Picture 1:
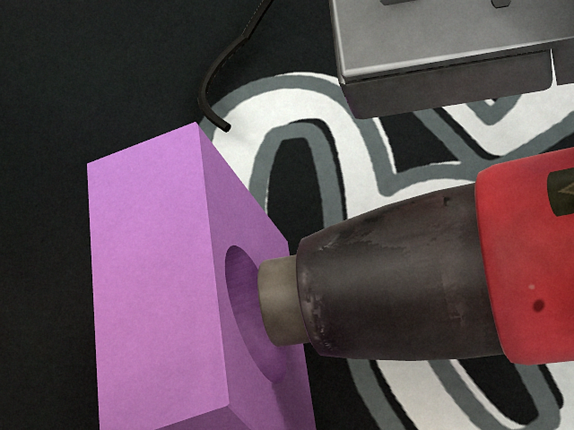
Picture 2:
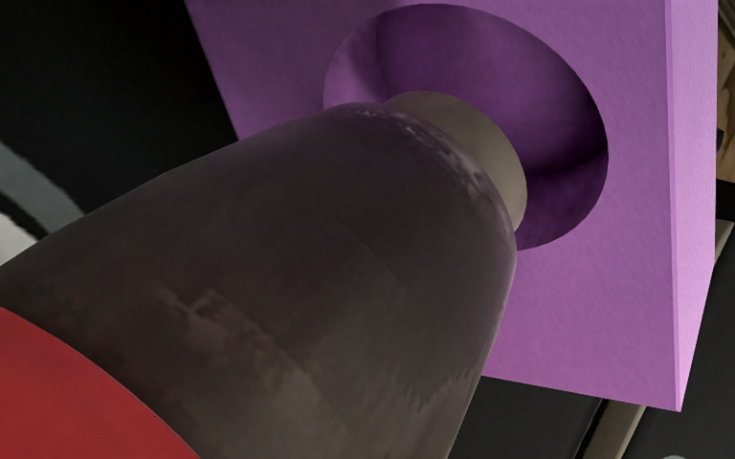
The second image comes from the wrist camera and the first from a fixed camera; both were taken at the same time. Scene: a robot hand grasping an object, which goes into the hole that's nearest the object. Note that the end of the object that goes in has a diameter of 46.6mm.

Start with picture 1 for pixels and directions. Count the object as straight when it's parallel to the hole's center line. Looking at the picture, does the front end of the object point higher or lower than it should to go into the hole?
higher

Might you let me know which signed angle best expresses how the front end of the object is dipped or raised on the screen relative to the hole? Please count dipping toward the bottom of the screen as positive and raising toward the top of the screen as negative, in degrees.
-10°

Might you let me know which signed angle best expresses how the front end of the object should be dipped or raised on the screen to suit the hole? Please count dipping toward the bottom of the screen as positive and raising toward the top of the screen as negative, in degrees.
+10°

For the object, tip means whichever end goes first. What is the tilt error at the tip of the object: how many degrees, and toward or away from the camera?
2° toward the camera

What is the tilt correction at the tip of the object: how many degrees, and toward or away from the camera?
2° away from the camera

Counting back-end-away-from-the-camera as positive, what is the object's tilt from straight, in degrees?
2 degrees

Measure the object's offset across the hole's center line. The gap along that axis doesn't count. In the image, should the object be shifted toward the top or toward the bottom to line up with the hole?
Toward the bottom

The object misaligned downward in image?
No

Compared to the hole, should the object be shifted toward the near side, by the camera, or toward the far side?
Toward the near side, 2.7 mm.

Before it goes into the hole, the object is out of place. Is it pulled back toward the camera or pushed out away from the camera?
Pushed out
